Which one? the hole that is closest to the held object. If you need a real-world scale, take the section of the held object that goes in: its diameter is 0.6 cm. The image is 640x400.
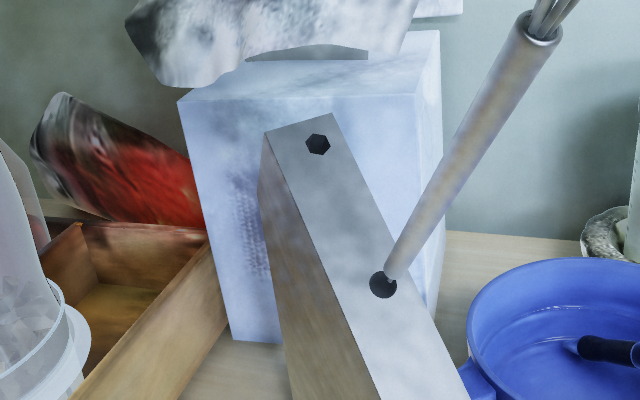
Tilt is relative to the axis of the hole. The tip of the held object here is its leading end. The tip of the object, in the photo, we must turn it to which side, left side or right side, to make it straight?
left
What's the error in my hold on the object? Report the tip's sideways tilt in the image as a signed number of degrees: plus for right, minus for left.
3°
